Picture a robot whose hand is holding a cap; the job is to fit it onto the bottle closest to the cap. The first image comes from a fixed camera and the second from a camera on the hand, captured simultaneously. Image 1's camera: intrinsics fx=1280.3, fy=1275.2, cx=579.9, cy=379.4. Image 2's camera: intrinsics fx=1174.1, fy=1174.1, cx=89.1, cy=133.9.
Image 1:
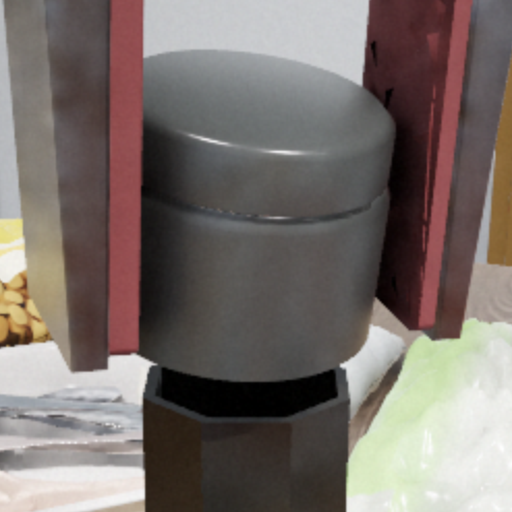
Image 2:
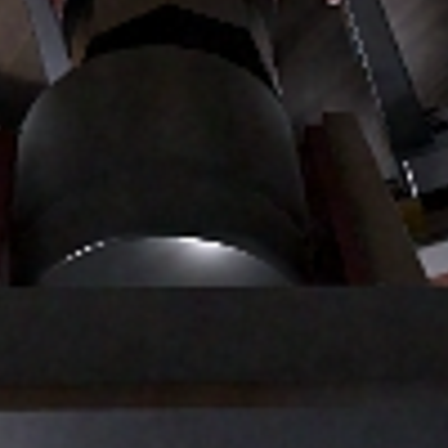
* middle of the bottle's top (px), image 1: (248, 381)
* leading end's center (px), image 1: (236, 311)
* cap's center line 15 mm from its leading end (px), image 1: (247, 195)
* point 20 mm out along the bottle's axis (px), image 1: (249, 224)
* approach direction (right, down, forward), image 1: [-0.10, 0.93, 0.36]
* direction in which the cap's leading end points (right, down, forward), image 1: [-0.21, 0.85, 0.49]
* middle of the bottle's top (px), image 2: (172, 103)
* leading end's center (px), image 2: (155, 159)
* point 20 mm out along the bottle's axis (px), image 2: (176, 189)
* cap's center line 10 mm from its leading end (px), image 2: (158, 219)
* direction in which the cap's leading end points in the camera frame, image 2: [0.01, -0.63, 0.78]
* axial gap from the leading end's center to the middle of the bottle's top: 10.0 mm
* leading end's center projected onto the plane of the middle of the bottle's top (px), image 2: (154, 118)
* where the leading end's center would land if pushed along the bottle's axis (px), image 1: (236, 390)
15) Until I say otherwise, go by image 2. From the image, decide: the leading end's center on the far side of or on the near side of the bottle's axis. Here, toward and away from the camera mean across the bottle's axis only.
far side
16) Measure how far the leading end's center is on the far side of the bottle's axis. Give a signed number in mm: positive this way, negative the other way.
1.9
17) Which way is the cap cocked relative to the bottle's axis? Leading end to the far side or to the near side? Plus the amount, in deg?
near side, 10.7°
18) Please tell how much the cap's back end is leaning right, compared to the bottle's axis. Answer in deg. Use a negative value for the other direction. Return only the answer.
0.9
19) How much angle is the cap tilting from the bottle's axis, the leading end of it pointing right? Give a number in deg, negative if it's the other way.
-0.9
